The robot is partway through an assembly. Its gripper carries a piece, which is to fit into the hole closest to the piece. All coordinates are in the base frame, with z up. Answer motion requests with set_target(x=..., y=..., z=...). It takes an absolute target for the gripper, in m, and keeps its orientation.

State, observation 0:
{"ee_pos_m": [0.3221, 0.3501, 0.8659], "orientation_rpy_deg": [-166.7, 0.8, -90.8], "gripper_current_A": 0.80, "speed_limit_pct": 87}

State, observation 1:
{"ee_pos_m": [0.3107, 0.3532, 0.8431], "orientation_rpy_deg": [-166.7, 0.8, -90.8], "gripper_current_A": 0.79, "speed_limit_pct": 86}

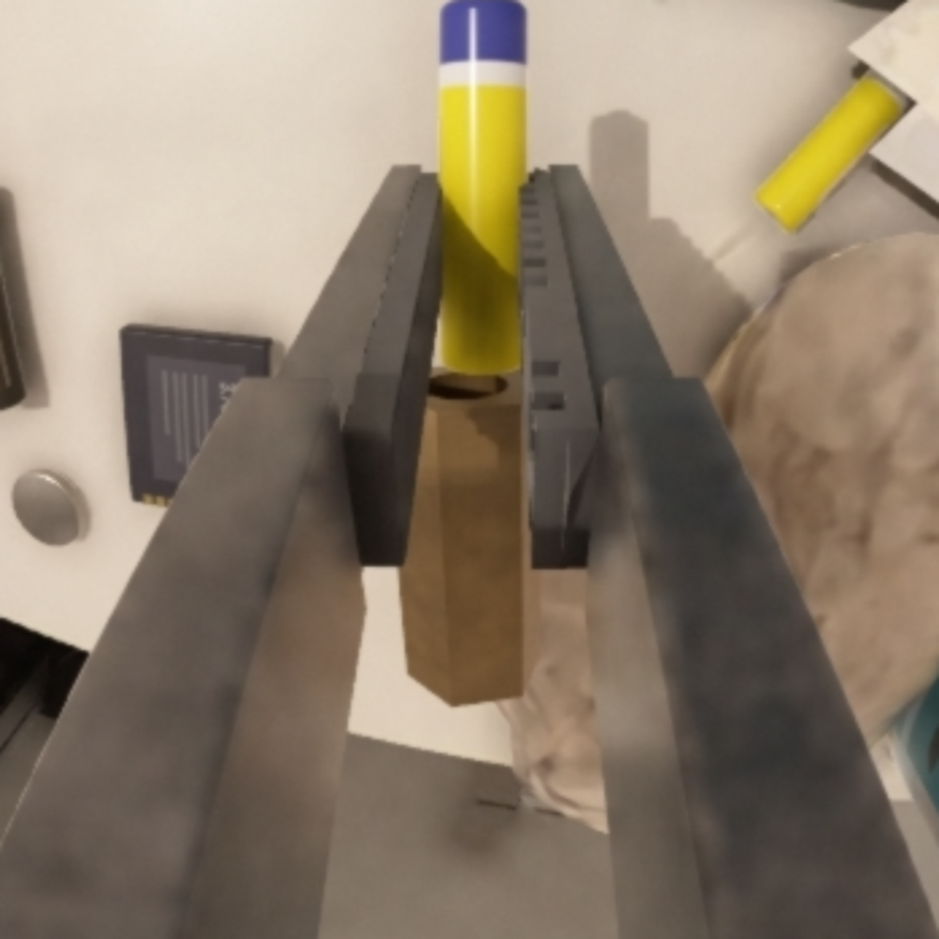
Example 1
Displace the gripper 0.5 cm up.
set_target(x=0.3107, y=0.3532, z=0.8481)
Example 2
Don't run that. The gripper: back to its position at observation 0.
set_target(x=0.3221, y=0.3501, z=0.8659)
